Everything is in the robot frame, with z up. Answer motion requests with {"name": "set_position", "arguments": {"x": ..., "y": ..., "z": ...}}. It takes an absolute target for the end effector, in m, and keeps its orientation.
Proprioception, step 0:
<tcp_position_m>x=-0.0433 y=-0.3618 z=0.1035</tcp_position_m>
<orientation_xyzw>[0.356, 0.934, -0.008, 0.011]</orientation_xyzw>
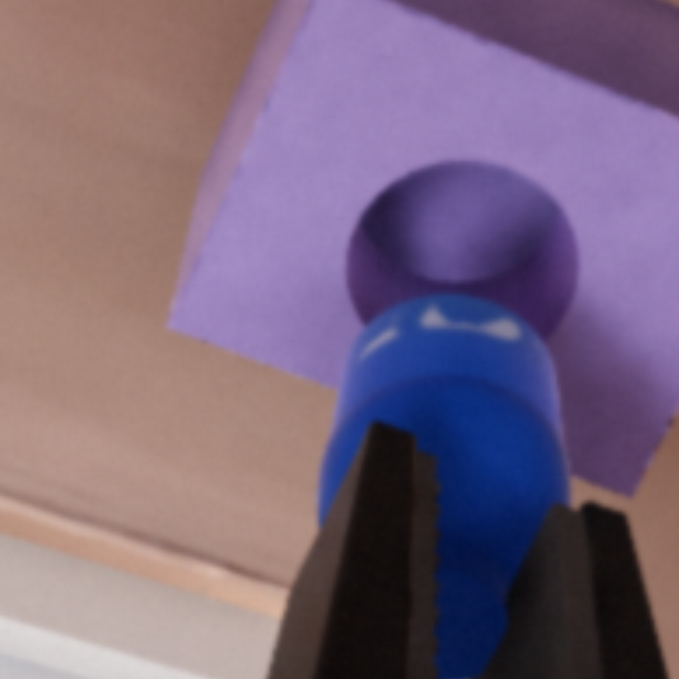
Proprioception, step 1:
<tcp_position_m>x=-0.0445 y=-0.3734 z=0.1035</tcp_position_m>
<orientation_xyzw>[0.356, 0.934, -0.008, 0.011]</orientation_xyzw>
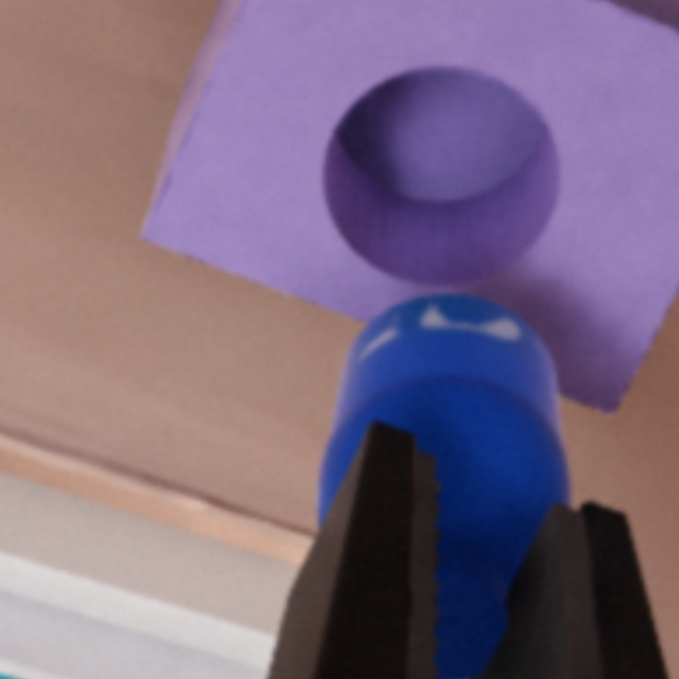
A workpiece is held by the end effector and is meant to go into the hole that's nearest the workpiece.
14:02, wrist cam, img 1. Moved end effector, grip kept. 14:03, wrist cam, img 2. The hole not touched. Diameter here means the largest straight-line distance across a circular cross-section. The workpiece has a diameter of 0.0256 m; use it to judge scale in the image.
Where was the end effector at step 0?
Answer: x=-0.0433 y=-0.3618 z=0.1035
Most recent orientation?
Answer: [0.356, 0.934, -0.008, 0.011]
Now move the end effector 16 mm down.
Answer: {"name": "set_position", "arguments": {"x": -0.0445, "y": -0.3734, "z": 0.0875}}
